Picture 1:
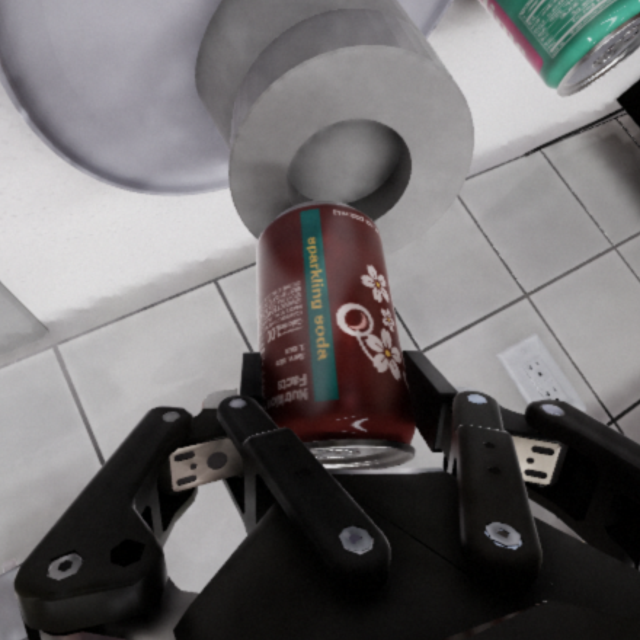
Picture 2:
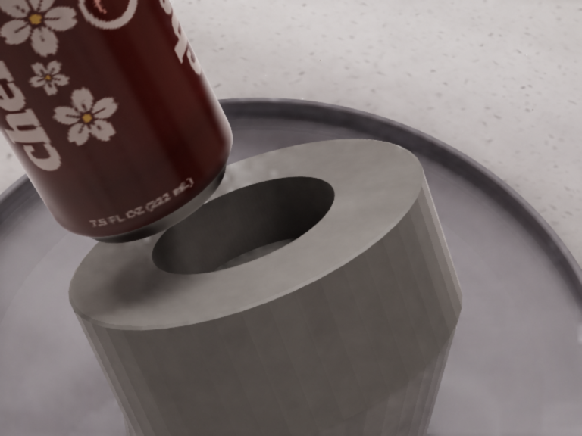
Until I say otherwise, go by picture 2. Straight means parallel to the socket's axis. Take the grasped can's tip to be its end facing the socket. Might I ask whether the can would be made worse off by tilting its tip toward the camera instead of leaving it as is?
No

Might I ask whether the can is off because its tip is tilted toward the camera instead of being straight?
No

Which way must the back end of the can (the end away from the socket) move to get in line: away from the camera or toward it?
Away from the camera

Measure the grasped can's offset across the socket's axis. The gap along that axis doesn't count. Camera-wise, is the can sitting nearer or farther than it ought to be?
nearer

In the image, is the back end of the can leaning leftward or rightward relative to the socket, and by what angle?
Leftward, 5°

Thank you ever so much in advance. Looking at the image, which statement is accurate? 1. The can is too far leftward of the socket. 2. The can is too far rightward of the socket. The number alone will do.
1

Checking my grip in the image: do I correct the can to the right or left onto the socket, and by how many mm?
Right, 20.9 mm

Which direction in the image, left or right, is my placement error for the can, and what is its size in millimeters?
Left, 20.9 mm
